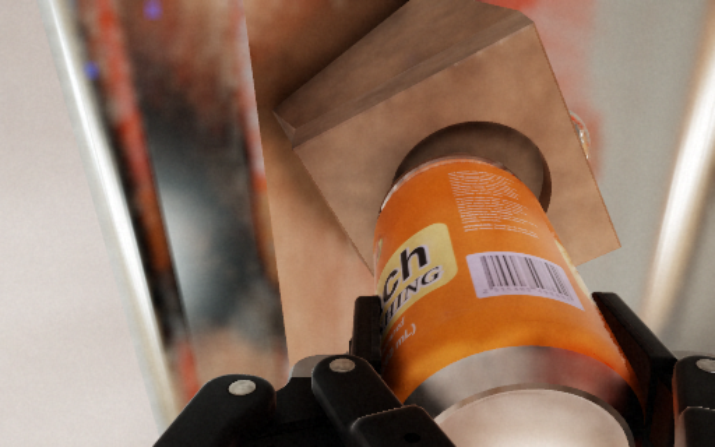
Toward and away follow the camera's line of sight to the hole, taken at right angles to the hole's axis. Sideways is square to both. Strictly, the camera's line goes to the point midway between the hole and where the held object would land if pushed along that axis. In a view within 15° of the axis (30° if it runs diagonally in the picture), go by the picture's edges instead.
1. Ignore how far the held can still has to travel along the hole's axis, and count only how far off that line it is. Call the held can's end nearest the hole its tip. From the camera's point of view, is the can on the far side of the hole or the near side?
The far side

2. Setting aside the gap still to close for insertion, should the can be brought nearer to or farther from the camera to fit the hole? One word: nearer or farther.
nearer

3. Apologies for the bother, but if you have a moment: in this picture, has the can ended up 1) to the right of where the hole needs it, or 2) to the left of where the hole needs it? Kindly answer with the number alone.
2
